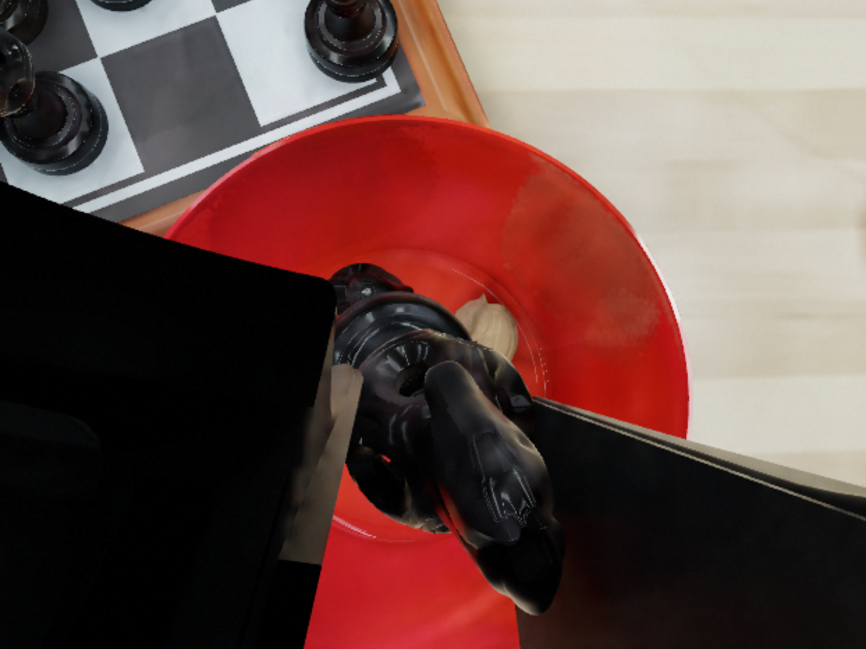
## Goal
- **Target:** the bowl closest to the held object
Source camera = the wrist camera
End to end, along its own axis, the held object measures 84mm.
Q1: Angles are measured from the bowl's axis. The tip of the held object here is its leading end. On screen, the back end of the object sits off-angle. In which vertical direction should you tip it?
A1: Up
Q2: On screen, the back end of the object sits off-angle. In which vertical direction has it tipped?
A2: Down
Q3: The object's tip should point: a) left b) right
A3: b
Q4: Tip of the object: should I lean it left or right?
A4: Right.
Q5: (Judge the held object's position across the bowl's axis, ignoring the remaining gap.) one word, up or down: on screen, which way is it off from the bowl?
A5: up
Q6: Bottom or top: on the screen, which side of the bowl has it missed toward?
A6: top
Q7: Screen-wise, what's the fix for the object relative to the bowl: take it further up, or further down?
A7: Take it further down on the screen.
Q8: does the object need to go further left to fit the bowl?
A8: no
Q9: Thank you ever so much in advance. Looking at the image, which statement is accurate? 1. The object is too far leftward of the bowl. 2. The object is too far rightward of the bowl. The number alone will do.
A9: 1
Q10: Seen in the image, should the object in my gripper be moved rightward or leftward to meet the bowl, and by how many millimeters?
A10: Rightward, 2 mm
